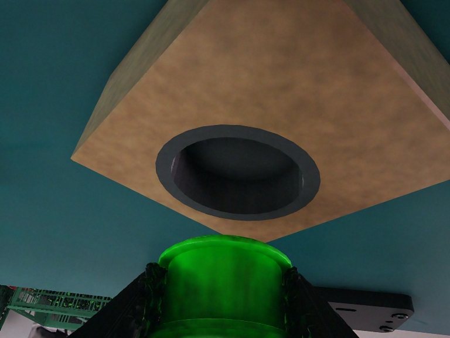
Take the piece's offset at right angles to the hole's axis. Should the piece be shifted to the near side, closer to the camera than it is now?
Yes
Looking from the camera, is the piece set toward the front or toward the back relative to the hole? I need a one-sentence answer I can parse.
It is set toward the back.
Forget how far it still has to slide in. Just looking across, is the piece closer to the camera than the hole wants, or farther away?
farther away
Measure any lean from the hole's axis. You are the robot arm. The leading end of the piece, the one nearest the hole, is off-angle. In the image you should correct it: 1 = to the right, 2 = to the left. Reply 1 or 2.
1
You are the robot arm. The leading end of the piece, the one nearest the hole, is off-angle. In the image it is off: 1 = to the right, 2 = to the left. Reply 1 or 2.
2
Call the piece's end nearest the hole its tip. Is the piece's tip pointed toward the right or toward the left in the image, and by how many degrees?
Toward the left, 5°
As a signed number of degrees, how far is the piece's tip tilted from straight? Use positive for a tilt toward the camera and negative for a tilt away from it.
-4°
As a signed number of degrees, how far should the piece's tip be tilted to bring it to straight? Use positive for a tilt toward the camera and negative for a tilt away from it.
+4°
